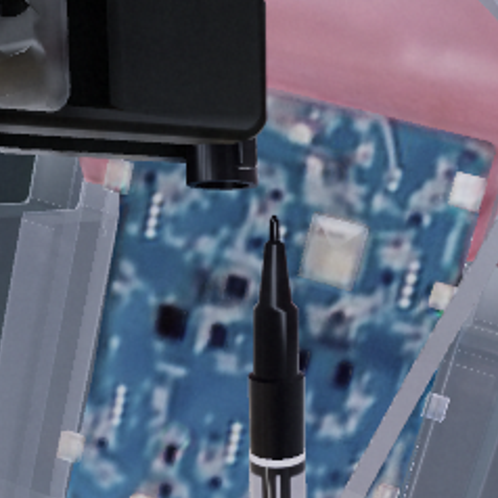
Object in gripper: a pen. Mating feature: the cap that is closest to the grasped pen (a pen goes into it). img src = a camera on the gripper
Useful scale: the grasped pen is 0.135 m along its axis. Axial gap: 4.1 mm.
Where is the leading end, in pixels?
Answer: (274, 214)
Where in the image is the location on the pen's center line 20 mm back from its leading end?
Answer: (275, 337)
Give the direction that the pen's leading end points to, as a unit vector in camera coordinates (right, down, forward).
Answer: [0.01, -0.94, -0.33]
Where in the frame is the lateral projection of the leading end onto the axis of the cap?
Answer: (222, 212)
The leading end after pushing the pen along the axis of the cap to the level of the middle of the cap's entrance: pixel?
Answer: (274, 188)
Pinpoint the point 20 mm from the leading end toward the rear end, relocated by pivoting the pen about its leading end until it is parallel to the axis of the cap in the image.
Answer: (274, 341)
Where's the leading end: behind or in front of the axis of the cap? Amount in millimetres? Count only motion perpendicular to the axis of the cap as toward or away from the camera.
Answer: 2 mm behind
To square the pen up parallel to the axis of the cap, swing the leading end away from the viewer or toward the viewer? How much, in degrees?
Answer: 12° away
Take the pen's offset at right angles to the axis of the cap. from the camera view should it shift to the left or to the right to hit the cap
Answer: to the left
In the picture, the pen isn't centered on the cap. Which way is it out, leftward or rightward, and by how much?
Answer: Rightward, 8 mm
